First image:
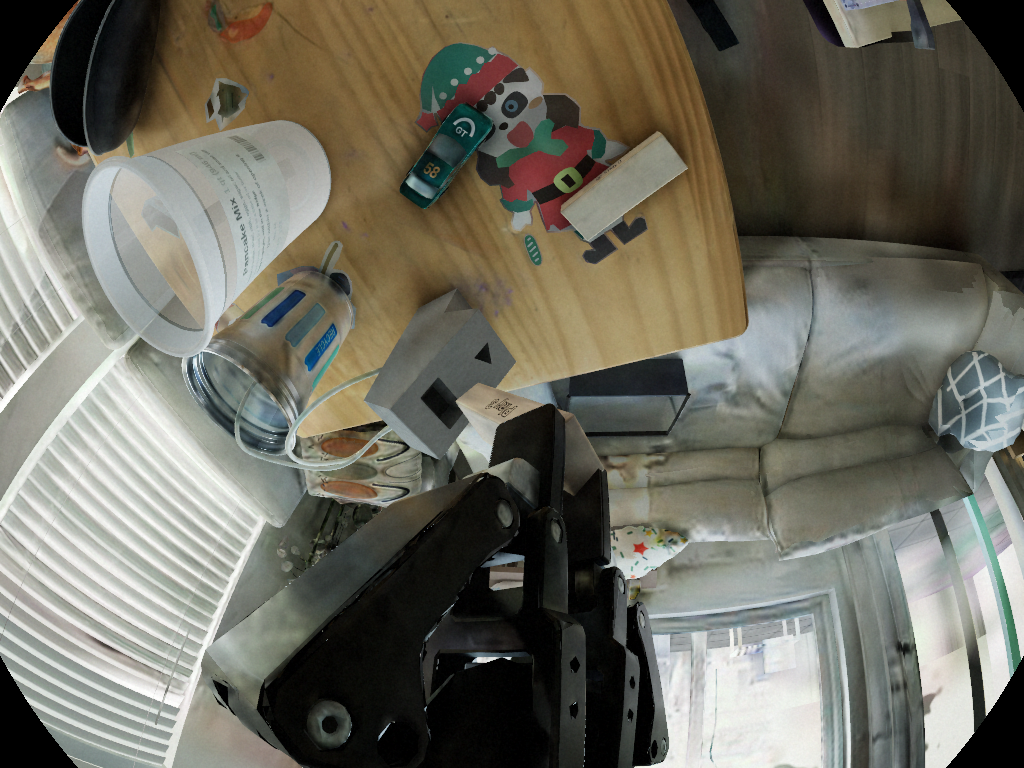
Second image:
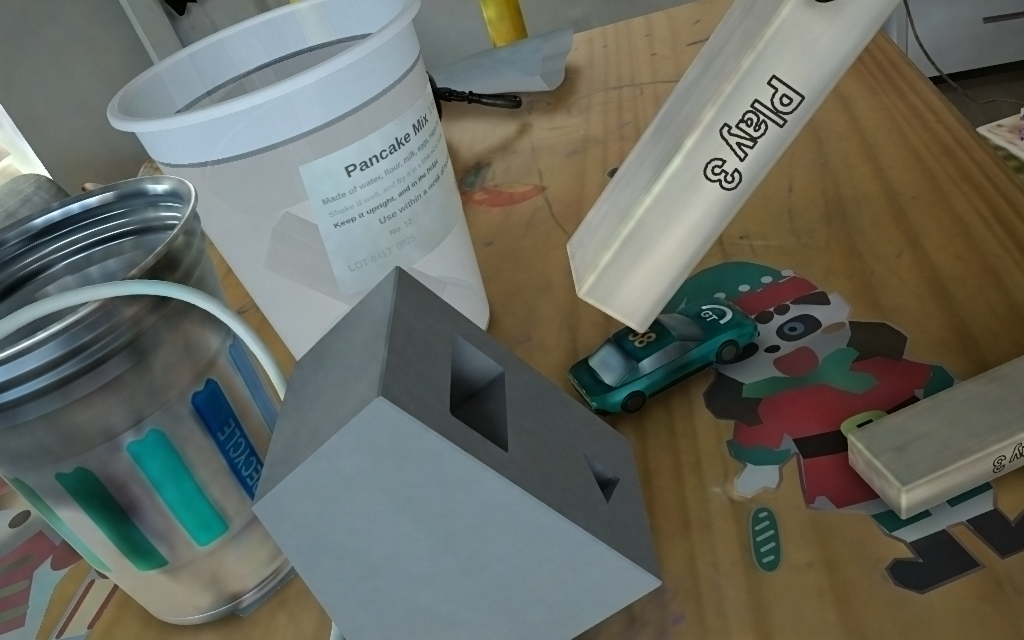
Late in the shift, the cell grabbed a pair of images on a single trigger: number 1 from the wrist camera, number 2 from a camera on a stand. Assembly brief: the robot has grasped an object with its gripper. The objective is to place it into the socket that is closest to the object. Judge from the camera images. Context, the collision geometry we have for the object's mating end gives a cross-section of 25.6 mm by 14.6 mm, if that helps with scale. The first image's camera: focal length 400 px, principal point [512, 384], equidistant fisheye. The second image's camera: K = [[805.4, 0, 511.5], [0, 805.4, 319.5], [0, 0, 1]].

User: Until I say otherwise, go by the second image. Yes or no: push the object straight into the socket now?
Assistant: No. Swing the object's tail end 14° toward the bottom of the picture, pivoting on its leading end. Twist it 7° counterclockwise, as seen from its tail end. Then slide it straight in.

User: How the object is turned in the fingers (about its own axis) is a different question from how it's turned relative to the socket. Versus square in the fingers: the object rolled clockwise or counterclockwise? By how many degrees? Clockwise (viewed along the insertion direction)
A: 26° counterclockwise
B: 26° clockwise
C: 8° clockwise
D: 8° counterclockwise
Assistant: C
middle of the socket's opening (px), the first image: [444, 403]
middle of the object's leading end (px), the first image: [480, 412]
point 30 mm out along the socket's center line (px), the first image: [476, 411]
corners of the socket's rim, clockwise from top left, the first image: [438, 376], [466, 409], [449, 430], [420, 398]
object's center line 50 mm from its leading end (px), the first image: [534, 438]
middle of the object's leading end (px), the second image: [601, 288]
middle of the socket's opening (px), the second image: [479, 389]
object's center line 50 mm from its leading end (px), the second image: [772, 54]
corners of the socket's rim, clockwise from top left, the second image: [452, 330], [504, 369], [508, 454], [449, 413]
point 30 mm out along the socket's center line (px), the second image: [586, 301]
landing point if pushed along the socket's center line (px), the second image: [478, 388]
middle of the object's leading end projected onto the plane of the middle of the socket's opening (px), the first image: [443, 403]

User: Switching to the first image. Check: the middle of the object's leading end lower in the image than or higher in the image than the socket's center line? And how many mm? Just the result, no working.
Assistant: 0 mm

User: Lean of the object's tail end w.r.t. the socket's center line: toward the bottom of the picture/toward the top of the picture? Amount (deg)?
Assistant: down, 6°

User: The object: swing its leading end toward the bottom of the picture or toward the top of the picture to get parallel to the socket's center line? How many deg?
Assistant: down, 6°
